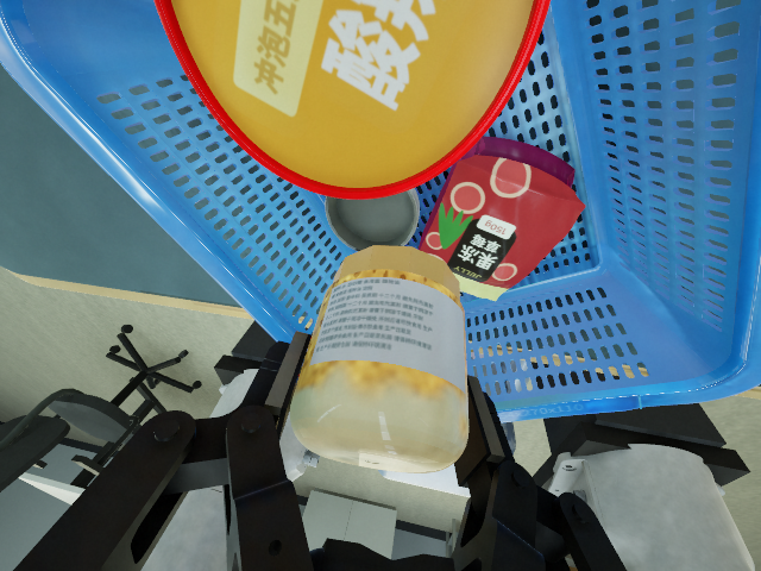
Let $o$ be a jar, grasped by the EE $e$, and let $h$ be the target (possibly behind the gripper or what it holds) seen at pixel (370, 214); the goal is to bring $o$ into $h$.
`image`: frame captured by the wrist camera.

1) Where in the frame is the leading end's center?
x=395, y=289
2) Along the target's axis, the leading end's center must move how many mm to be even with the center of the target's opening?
79.7 mm
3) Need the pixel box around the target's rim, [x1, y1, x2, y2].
[328, 169, 414, 252]
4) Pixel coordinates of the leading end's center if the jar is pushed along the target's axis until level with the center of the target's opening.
x=413, y=220
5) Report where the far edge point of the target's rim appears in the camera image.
x=358, y=249
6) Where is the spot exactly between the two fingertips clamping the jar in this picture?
x=382, y=369
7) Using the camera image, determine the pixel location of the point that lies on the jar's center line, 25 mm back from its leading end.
x=390, y=332
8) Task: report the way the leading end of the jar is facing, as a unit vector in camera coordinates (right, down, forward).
[0.14, -0.79, 0.60]
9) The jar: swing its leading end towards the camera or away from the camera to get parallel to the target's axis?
away
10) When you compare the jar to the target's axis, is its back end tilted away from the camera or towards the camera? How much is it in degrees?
13° away
